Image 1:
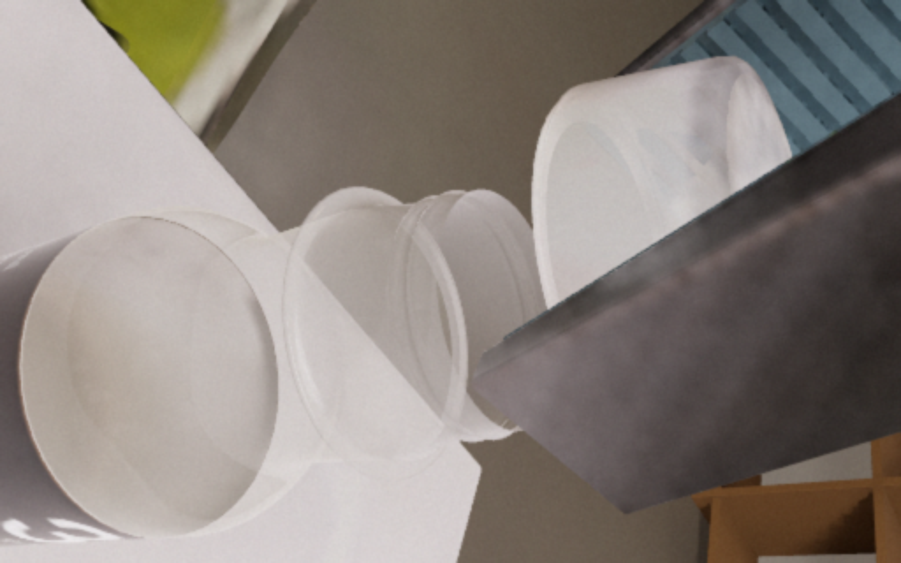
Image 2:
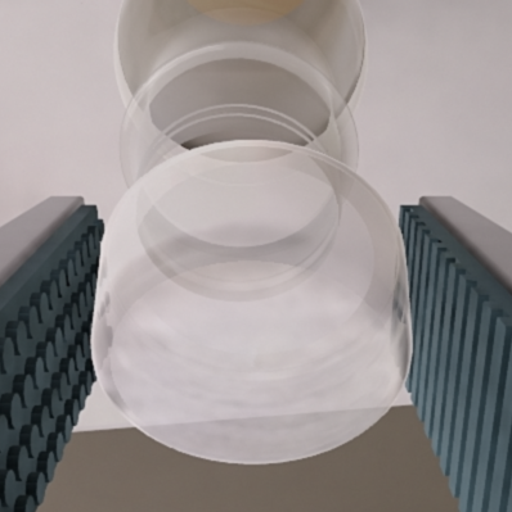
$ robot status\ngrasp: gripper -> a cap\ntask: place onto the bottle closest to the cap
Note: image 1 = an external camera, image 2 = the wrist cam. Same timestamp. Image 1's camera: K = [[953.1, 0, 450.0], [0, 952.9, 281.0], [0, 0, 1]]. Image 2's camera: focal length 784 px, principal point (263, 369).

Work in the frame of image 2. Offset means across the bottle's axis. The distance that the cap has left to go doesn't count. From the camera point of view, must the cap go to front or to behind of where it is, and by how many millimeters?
To behind, 3.0 mm
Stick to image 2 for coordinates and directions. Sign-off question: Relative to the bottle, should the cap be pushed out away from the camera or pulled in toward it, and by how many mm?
Out away from the camera, 3.0 mm
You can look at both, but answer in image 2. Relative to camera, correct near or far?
Far
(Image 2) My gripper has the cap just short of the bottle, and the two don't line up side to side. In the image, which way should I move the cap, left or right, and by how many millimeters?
Left, 2.4 mm
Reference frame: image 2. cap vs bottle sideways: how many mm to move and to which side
2.4 mm, left
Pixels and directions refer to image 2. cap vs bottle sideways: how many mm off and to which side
2.4 mm, right
